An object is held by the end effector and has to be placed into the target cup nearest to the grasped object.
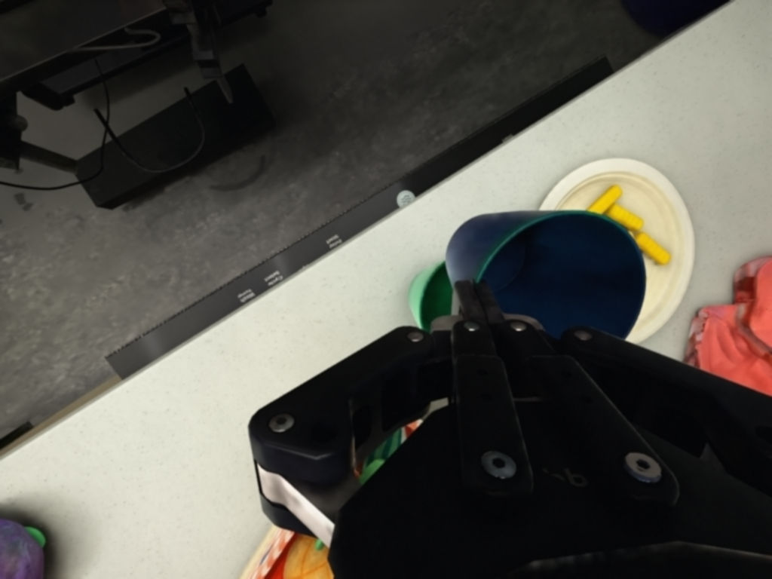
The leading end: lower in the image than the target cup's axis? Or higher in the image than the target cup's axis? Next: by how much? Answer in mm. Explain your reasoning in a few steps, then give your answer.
Leading end at x=485, y=255, target cup at x=474, y=309
Gap along the axis ≈ 22.9 mm
Pushed straight in, it lands at x=470, y=254
Its miss has a component of 52.5 px up in the image
Scale that way ≈ 1.48 px/mm
Offset = 52.5 / 1.48 = 35.5 mm
Answer: higher, 35.5 mm
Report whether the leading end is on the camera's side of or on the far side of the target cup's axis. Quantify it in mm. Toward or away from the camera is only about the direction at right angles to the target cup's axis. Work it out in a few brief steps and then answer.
Leading end at x=485, y=255, target cup at x=474, y=309
Gap along the axis ≈ 22.9 mm
Pushed straight in, it lands at x=470, y=254
Its miss has a component of 15.8 px towards the camera
Scale that way ≈ 1.38 px/mm
Offset = 15.8 / 1.38 = 11.4 mm
Answer: camera's side, 11.4 mm
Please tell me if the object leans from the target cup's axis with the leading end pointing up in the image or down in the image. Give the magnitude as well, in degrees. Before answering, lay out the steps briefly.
Leading end at x=485, y=255
50 mm back along its center line: x=523, y=280
If it were straight, that would be at x=530, y=256
The difference has a component of 24.5 px down in the image
At about 2.04 px/mm, that's 24.5 / 2.04 = 12.0 mm
Its rear end leans asin(12.0 / 50) = 14° that way, so its leading end points up in the image
Answer: up, 14 deg
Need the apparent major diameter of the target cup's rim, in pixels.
111 px
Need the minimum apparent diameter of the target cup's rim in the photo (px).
102 px
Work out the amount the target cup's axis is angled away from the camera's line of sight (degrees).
26 deg
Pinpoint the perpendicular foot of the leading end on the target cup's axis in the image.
x=490, y=314
